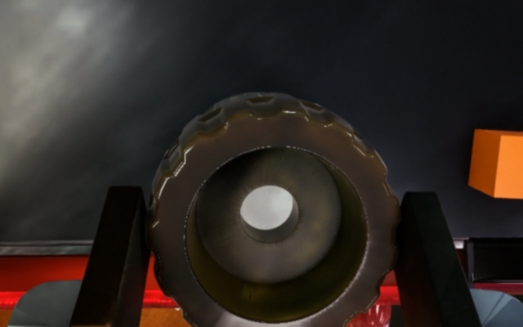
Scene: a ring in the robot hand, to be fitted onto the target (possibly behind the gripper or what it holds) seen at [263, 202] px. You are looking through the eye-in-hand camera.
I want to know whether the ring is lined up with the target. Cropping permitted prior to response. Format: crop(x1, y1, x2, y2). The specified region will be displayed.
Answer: crop(70, 27, 370, 327)
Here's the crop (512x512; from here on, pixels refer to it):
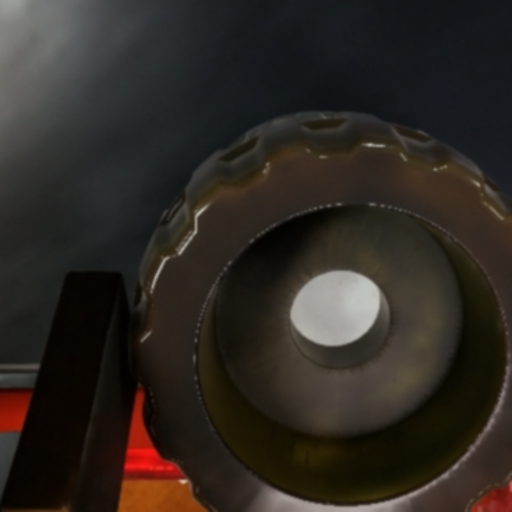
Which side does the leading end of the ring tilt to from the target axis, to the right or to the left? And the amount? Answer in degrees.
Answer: 0°
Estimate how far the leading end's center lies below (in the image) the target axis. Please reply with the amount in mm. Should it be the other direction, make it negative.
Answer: -2.0
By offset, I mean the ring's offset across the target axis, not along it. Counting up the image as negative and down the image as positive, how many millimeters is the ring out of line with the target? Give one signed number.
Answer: -2.0 mm
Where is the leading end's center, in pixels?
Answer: [333, 299]
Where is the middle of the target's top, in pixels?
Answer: [330, 299]
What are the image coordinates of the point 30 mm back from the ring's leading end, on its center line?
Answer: [351, 355]
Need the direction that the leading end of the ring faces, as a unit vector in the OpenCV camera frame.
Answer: [-0.07, -0.17, 0.98]
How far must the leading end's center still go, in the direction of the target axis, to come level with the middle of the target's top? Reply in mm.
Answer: Can't tell exactly from nearly end-on: probably 0 to 15 mm. A side view would help.
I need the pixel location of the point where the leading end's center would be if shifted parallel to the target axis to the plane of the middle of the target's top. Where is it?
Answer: [329, 288]
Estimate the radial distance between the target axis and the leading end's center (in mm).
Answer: 2.0 mm
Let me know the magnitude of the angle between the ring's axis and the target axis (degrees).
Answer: 0°
